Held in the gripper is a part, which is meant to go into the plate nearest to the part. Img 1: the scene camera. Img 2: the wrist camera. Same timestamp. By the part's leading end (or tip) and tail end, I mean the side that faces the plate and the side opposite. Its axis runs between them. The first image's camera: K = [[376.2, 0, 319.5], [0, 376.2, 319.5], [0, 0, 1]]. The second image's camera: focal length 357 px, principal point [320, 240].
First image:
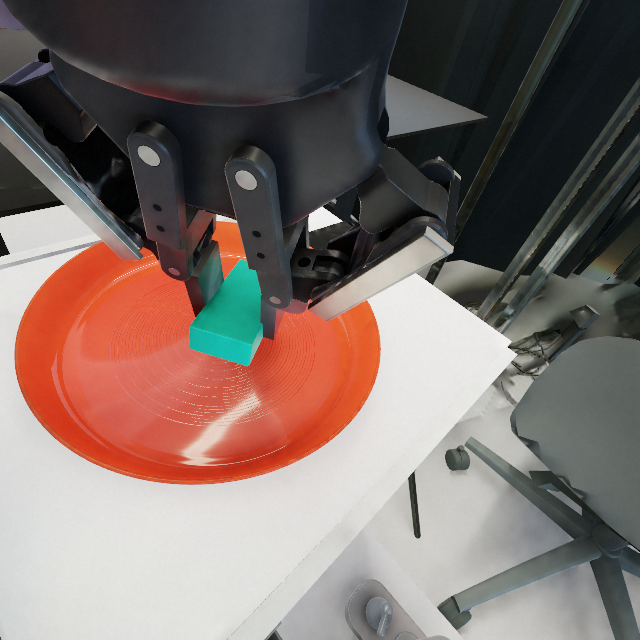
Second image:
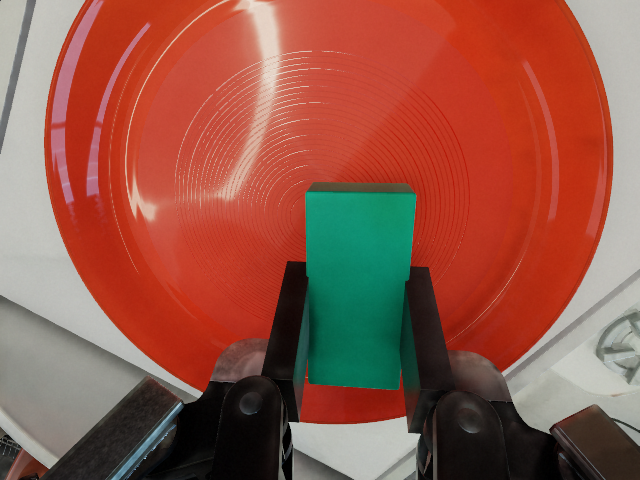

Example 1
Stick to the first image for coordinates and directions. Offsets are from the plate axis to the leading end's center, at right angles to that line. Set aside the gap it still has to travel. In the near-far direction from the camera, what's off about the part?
It's too near the camera.
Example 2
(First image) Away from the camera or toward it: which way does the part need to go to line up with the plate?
away
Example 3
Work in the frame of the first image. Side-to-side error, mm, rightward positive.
12 mm
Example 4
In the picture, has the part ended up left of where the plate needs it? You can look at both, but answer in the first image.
No
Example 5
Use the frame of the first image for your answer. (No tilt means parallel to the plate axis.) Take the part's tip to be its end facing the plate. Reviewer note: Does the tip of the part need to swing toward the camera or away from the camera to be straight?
The tip needs to swing 5° away from the camera.
